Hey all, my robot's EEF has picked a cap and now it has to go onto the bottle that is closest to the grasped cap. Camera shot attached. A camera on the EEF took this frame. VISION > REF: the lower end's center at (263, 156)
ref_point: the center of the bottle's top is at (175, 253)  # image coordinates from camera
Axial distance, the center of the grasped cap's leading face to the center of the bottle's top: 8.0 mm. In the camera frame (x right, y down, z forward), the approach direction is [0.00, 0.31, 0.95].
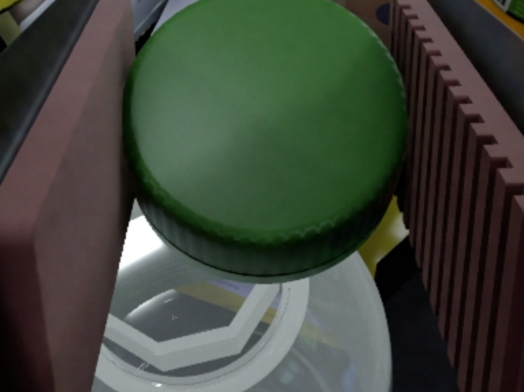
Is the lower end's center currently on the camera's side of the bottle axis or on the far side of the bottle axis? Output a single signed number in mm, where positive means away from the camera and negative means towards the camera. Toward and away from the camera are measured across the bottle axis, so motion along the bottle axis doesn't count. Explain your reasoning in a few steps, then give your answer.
Lower end at (263, 156), bottle at (175, 253)
Gap along the axis ≈ 8.0 mm
Pushed straight on, it lands at (264, 185)
Its miss has a component of 56.4 px away from the camera
Scale that way ≈ 8.1 px/mm
Offset = 56.4 / 8.1 = 7.0 mm
Final answer: 7.0
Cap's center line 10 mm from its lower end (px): (264, 113)
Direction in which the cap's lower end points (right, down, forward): [-0.01, 0.31, 0.95]
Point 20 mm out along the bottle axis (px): (155, 183)
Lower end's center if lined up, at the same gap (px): (168, 228)
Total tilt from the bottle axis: 1°
